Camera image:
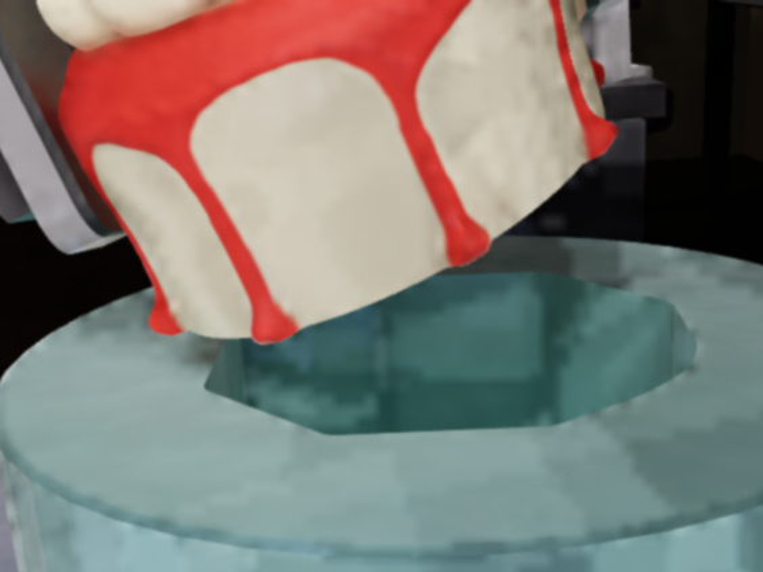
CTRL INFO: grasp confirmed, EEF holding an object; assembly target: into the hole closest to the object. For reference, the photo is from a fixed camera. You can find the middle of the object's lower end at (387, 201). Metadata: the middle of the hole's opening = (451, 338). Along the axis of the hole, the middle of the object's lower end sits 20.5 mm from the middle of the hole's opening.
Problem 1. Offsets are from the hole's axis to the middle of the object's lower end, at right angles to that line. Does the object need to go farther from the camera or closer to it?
Farther from the camera, by 1.6 mm.
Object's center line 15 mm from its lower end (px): (339, 100)
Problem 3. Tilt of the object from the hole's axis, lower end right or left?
Right
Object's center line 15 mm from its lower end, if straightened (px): (380, 88)
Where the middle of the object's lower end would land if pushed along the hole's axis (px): (395, 344)
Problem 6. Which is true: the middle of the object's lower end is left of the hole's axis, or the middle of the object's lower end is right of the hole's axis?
Left
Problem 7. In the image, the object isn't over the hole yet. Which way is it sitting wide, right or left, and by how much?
Left, 7.9 mm
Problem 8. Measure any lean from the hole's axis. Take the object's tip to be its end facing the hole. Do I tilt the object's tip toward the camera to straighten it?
Yes.
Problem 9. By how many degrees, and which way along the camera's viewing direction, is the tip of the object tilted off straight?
7.7° away from the camera
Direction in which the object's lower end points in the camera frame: [0.39, 0.80, 0.45]
